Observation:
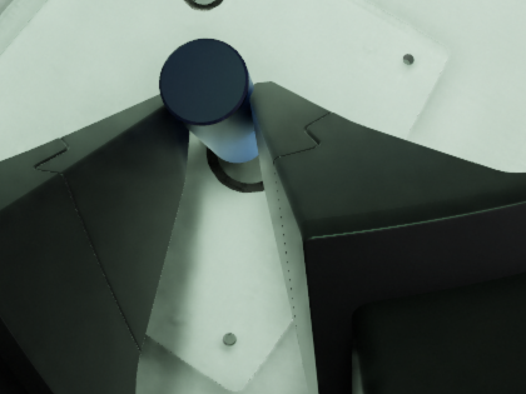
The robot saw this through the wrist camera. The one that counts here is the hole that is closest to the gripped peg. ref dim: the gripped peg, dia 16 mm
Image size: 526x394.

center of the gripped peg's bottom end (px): (238, 132)
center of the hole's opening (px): (249, 151)
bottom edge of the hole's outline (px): (250, 183)
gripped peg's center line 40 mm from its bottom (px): (211, 93)
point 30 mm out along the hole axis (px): (250, 119)
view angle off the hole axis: 13°
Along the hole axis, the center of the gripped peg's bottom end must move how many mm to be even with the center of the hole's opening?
Unclear when looking along the axis: probably 0 to 8 mm. A side view would help.
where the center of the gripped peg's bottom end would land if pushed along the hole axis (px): (238, 136)
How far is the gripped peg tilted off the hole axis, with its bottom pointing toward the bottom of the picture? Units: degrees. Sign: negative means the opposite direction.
-4
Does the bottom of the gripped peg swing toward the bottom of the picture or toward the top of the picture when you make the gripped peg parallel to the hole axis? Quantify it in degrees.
down, 4°
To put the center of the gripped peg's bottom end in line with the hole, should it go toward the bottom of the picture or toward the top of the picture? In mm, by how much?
down, 4.0 mm
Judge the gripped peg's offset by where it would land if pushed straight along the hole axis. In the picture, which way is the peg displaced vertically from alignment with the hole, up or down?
Up
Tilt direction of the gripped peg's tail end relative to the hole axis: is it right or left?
left
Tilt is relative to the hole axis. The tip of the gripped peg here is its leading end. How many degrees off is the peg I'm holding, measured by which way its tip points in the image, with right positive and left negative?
6°
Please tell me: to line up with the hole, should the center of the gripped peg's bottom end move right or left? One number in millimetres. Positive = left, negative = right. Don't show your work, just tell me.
-3.0
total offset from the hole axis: 5.0 mm
